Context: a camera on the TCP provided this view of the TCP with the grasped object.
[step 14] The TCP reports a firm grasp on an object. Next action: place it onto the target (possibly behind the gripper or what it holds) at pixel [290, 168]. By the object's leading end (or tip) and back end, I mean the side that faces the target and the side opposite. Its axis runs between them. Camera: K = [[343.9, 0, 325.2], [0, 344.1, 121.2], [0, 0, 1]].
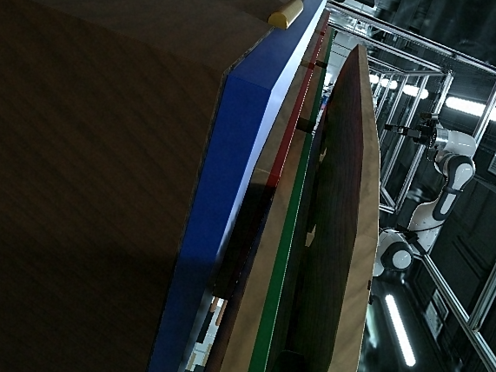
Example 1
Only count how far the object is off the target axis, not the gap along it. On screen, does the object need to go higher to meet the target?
Yes
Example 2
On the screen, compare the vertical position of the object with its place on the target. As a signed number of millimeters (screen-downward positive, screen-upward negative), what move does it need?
-1.4 mm
